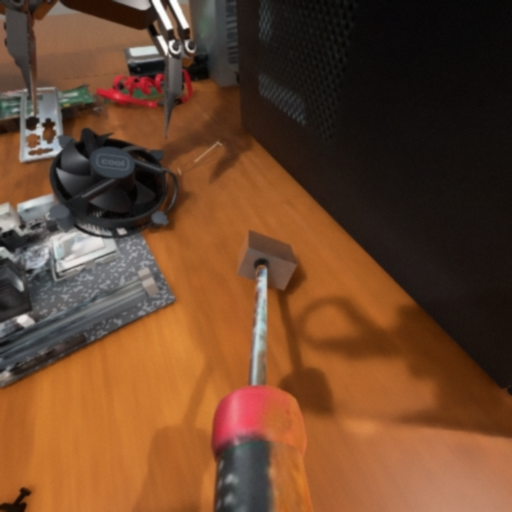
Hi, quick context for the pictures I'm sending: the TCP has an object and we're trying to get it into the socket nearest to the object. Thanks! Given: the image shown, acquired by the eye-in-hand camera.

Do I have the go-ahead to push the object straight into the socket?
No. Swing the object's tail end 4.7 deg to the near side, pivoting on its leading end. Then slide it straight in.
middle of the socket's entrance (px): (261, 265)
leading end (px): (261, 268)
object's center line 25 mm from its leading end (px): (263, 291)
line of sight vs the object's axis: 31.9 deg
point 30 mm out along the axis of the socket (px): (263, 288)
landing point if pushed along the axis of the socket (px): (261, 265)
